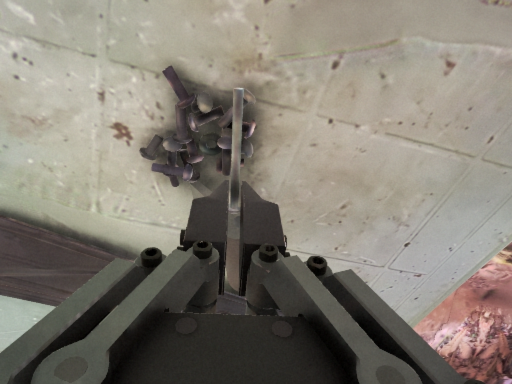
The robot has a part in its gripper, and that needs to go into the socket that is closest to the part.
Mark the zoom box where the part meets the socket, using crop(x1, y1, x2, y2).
crop(190, 150, 290, 250)
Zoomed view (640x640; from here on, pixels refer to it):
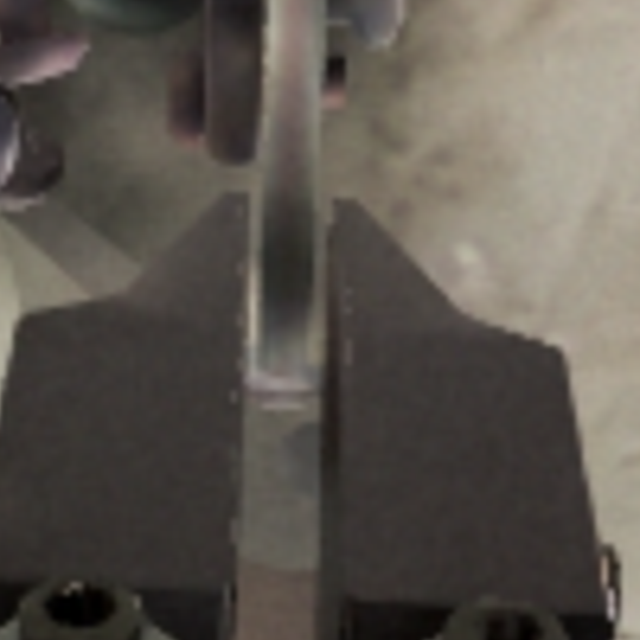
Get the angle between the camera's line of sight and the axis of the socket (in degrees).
45
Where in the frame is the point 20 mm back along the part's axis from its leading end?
[288, 167]
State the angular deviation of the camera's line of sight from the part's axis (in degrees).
48
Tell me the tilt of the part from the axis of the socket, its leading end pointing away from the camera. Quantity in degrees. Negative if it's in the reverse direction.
-1
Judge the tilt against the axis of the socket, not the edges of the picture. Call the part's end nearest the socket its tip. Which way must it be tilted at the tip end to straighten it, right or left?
right
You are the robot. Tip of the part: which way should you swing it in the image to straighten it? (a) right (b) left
a
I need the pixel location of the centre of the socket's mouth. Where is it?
[327, 458]
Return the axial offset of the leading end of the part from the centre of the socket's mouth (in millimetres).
7.2
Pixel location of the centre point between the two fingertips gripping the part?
[288, 218]
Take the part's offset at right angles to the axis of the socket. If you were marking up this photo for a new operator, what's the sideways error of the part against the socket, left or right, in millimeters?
Left, 2.8 mm
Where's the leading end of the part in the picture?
[280, 392]
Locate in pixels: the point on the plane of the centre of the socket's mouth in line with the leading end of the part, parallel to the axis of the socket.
[290, 462]
